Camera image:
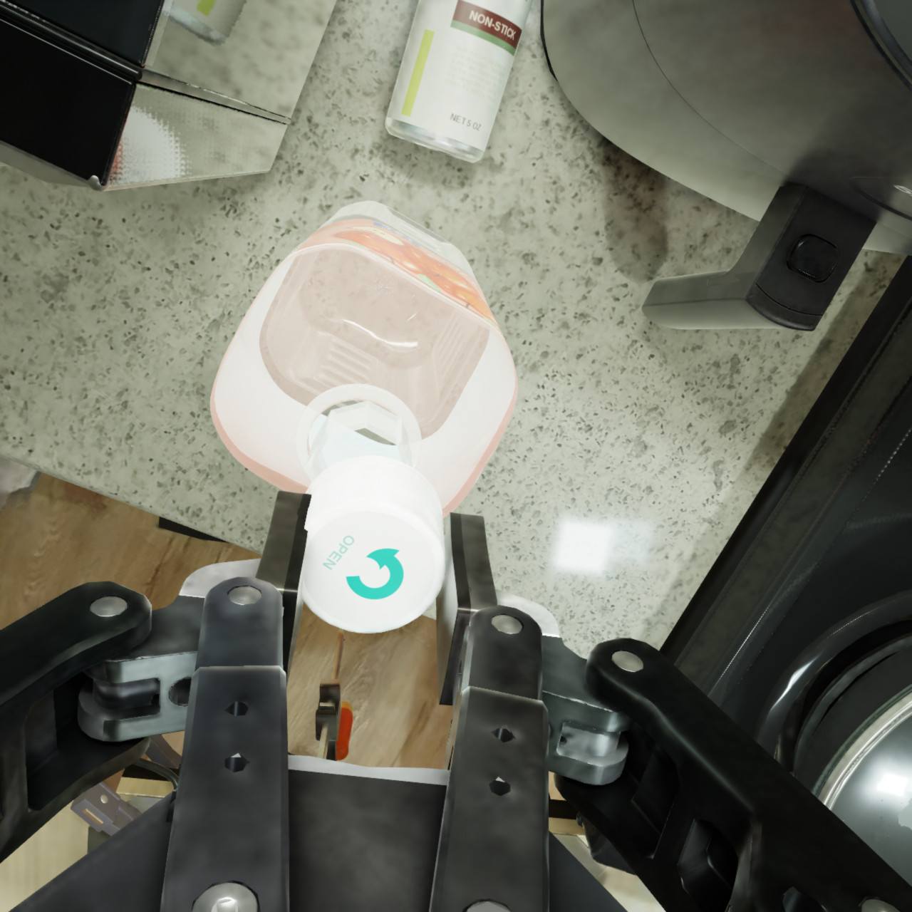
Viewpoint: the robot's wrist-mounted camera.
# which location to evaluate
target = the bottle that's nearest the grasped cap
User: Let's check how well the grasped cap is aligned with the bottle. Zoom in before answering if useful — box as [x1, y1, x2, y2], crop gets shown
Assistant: [230, 330, 510, 610]
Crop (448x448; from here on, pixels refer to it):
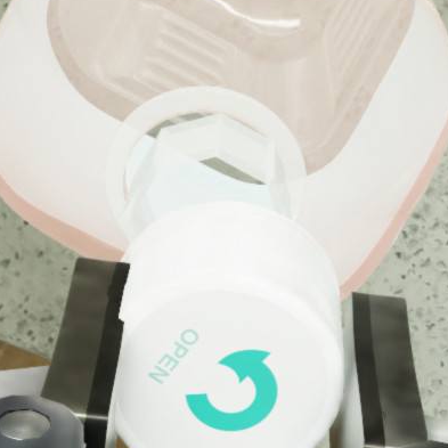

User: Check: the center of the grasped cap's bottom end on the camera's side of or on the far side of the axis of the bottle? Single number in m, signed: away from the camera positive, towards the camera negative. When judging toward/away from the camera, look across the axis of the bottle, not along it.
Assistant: 0.0037

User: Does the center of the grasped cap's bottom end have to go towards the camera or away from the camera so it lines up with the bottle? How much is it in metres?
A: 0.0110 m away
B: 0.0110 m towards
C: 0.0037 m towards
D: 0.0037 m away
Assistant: C
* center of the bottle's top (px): (207, 228)
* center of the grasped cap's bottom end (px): (226, 302)
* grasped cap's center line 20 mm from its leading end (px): (221, 372)
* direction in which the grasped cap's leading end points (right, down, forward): [-0.06, -0.36, 0.93]
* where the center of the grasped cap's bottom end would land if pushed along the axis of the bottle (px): (230, 254)
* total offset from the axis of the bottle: 0.0053 m
